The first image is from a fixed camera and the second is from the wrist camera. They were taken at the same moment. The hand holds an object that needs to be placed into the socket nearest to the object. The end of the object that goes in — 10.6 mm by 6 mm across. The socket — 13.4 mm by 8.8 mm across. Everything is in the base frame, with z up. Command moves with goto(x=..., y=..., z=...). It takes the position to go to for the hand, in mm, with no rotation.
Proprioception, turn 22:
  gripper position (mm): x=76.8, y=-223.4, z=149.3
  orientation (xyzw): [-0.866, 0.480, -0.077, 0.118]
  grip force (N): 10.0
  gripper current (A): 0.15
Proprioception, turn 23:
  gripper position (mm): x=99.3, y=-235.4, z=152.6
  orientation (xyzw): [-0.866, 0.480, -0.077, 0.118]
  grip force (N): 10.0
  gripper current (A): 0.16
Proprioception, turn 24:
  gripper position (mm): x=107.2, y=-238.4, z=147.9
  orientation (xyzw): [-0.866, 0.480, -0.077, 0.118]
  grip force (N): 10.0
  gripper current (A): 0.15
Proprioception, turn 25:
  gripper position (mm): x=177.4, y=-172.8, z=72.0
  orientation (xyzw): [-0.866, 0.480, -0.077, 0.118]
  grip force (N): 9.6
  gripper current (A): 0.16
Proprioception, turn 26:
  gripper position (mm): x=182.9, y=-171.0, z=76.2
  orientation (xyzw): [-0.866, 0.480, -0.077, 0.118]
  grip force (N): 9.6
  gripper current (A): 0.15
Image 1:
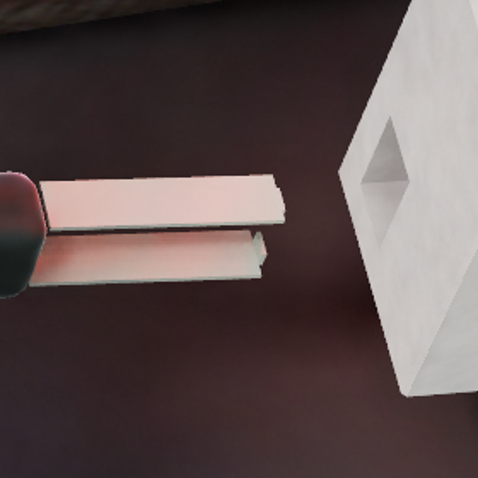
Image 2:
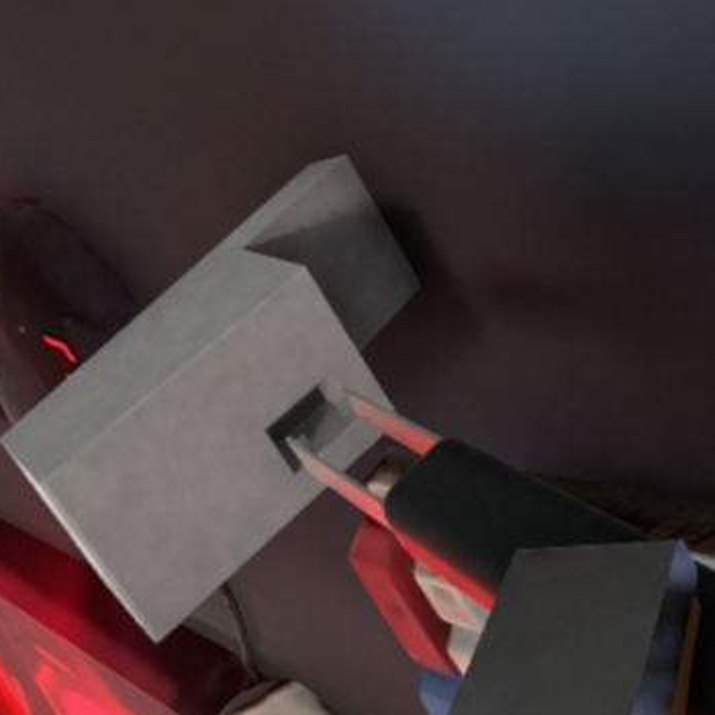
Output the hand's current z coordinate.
76.2
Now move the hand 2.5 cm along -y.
goto(x=182.9, y=-196.0, z=76.2)
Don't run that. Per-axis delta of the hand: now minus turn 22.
x=106.1, y=52.4, z=-73.1
